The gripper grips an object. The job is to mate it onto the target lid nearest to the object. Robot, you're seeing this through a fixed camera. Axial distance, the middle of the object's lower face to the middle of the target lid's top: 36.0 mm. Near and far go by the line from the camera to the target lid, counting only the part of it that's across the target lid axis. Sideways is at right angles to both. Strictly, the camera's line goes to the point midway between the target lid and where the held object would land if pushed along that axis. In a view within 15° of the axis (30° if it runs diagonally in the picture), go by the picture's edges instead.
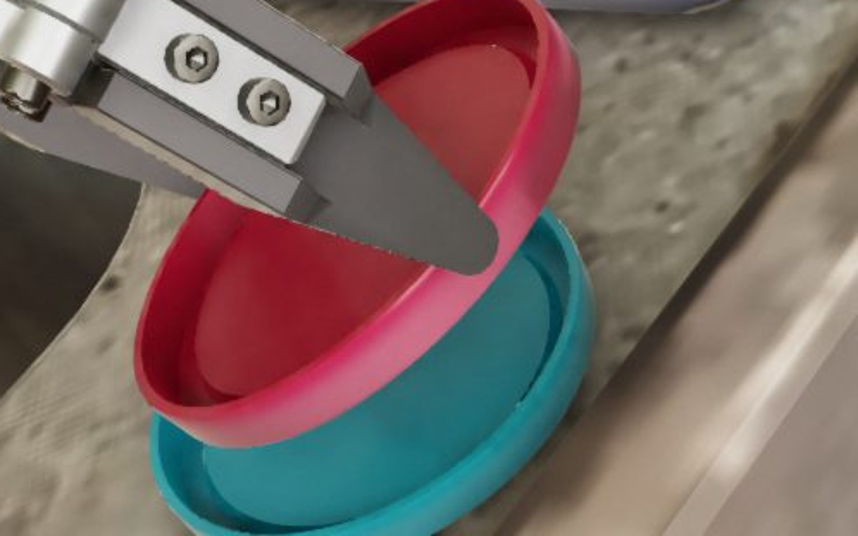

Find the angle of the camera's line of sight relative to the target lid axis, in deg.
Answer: 53.7
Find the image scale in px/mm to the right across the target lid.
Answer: 5.9
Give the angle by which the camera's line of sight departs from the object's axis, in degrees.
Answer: 65.3
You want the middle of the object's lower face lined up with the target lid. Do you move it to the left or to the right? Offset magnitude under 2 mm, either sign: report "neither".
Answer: Left
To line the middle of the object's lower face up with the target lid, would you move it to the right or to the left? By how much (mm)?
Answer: 12 mm left
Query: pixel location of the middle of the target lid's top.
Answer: (357, 350)
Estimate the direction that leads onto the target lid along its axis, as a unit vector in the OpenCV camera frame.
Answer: [0.44, 0.69, 0.57]
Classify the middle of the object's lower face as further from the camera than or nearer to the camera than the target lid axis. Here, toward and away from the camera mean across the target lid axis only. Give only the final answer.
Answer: Nearer
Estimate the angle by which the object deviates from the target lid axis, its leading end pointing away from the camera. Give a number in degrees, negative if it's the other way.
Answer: -8.5
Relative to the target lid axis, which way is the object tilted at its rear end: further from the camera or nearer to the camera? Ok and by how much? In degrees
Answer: 8.5 degrees further
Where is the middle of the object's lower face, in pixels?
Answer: (371, 228)
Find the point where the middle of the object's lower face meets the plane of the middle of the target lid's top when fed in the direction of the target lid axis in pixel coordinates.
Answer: (473, 387)
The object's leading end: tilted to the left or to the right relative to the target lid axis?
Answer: Right
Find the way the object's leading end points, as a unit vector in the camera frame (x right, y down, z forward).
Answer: [0.65, 0.61, 0.44]
